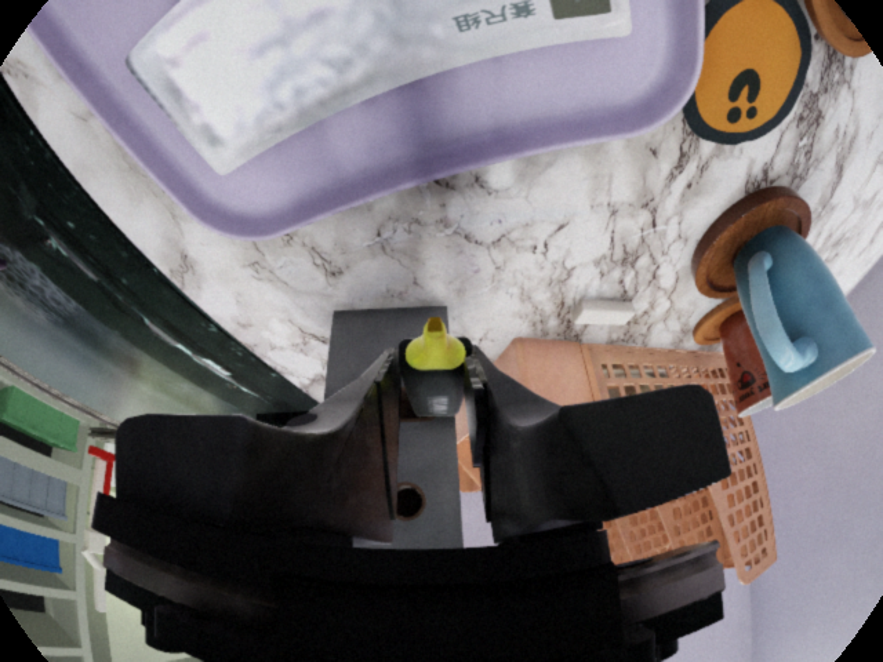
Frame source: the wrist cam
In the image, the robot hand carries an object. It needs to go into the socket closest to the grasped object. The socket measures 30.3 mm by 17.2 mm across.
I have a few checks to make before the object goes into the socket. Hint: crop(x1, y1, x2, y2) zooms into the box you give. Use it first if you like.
crop(310, 250, 540, 480)
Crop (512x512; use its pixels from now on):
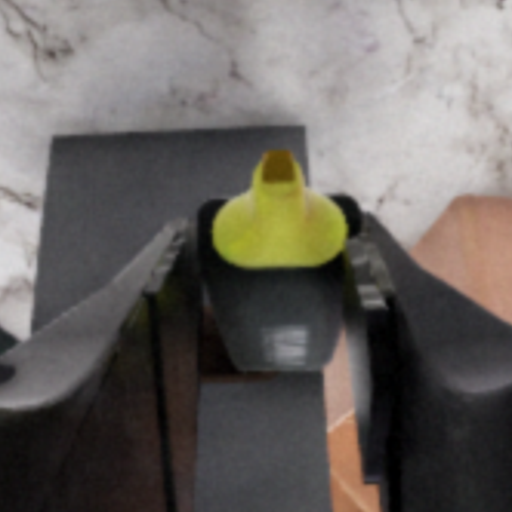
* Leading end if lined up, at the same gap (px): (208, 343)
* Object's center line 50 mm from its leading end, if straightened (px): (280, 267)
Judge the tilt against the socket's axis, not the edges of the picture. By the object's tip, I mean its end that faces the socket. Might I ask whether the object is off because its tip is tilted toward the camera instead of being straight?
No
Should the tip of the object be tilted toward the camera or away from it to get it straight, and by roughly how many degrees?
Toward the camera, 3°
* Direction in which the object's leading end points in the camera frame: [-0.01, 0.46, 0.89]
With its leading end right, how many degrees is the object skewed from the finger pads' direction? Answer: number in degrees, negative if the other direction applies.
-4
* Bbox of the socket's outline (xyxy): [148, 310, 269, 377]
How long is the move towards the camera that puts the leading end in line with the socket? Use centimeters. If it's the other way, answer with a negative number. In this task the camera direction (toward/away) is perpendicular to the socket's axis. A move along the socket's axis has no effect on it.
-0.4
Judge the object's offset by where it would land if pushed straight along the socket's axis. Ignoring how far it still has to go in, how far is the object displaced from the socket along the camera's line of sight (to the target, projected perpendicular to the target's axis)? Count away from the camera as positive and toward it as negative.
-4 mm
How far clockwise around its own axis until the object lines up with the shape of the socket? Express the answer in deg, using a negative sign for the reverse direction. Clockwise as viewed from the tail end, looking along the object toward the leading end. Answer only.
0
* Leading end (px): (282, 348)
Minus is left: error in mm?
18 mm
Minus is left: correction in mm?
-18 mm
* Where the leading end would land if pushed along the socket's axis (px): (282, 349)
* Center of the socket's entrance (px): (208, 344)
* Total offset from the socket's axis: 1.9 cm
